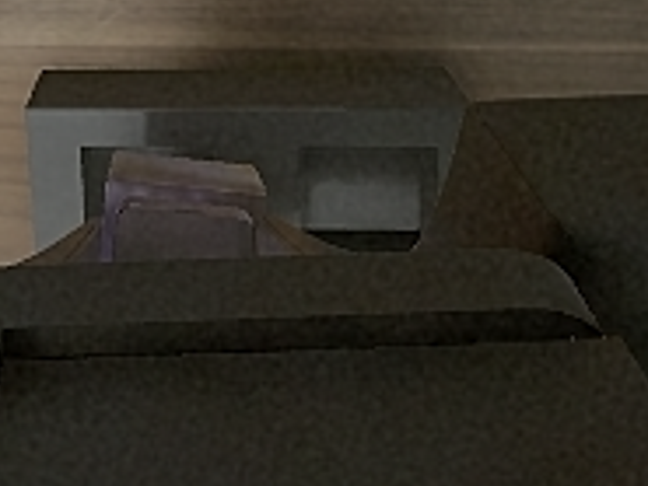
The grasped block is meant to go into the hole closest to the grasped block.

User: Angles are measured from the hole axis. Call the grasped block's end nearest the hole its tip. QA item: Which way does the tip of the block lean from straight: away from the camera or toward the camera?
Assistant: The tip leans 19.6° away from the camera.

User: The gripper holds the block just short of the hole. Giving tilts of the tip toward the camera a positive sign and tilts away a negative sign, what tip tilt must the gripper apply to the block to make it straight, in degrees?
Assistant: +19.6°

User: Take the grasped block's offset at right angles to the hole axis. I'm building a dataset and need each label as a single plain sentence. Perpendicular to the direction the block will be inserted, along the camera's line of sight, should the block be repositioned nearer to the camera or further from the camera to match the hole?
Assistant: It should be repositioned further from the camera.

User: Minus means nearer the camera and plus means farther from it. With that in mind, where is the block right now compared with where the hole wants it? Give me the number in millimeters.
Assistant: -9.4 mm

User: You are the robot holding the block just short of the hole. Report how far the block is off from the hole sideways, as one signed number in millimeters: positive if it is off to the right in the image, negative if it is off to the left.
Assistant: +7.1 mm

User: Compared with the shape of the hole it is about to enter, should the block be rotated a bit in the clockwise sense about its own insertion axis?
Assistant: No

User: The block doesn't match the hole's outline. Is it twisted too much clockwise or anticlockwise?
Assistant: clockwise

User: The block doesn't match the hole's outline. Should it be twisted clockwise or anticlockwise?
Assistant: anticlockwise
